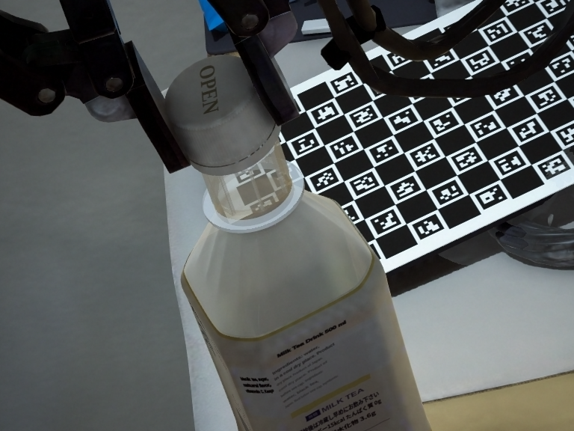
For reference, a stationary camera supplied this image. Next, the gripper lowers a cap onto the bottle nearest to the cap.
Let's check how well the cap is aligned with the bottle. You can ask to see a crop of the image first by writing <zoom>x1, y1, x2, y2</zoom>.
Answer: <zoom>160, 40, 310, 190</zoom>
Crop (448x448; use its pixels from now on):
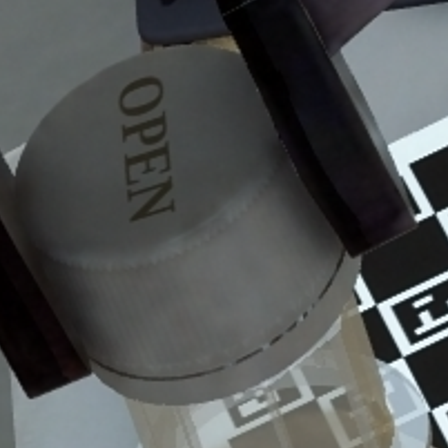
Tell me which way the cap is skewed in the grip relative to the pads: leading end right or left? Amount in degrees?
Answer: 0°
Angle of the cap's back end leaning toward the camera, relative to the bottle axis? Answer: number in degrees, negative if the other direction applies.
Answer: +5
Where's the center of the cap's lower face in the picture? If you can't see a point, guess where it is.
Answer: (219, 288)
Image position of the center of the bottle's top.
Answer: (228, 317)
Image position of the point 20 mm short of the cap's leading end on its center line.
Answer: (149, 157)
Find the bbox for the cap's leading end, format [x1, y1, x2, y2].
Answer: [78, 174, 362, 405]
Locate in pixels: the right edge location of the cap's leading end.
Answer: (359, 226)
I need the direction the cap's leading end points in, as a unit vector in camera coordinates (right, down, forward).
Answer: [0.33, 0.63, 0.70]
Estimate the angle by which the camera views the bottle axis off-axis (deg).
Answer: 52°
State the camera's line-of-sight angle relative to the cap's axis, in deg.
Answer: 48°
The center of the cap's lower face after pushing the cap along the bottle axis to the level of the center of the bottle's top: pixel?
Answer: (228, 315)
